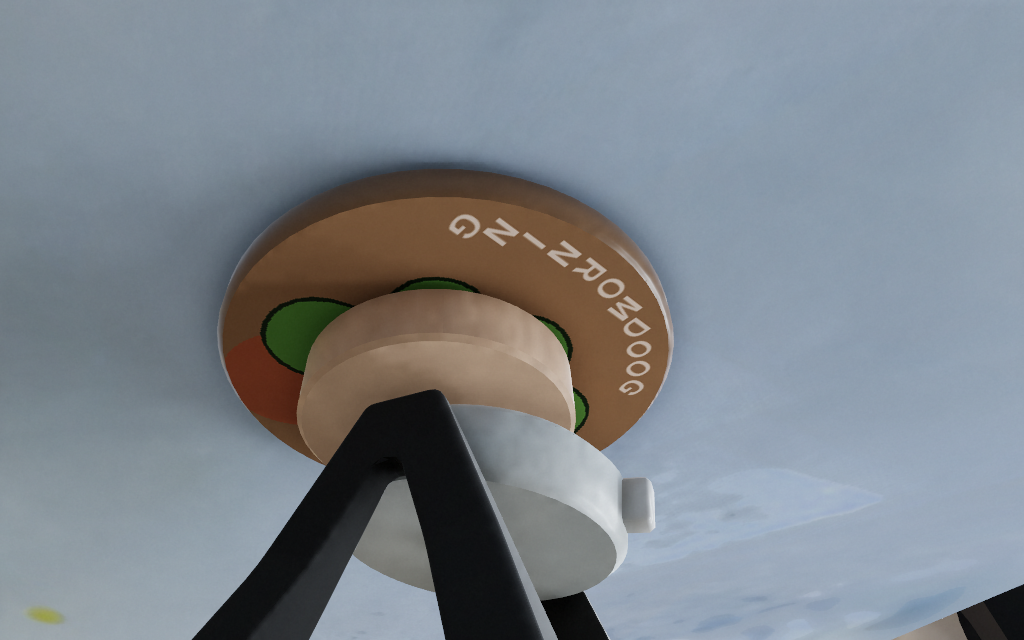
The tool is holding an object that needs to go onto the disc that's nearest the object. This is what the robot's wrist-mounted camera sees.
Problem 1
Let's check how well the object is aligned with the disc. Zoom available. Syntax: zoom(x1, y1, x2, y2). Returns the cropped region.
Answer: zoom(170, 20, 790, 640)
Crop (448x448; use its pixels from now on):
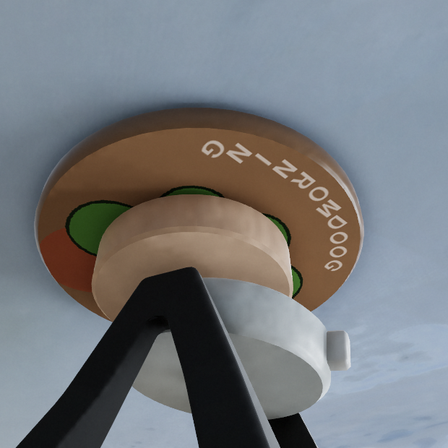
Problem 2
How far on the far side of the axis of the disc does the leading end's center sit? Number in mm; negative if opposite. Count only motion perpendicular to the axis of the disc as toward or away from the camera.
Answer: 3.6
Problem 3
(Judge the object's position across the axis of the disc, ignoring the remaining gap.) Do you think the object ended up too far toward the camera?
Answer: No
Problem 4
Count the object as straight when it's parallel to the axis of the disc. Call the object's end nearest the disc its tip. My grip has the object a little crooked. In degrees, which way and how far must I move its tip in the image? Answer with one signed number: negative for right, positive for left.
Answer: 8°
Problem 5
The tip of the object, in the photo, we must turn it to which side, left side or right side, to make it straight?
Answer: left
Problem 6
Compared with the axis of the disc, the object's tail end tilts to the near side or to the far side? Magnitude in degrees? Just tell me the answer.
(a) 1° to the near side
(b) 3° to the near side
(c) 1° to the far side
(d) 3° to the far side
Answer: d
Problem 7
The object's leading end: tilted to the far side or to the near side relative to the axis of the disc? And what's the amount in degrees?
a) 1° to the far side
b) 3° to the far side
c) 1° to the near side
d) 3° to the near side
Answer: d
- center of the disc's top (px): (193, 297)
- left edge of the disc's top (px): (91, 296)
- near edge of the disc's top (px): (192, 228)
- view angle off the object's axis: 61°
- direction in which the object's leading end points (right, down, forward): [0.10, -0.74, 0.66]
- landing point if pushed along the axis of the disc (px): (227, 304)
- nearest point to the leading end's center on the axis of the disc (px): (192, 323)
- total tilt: 9°
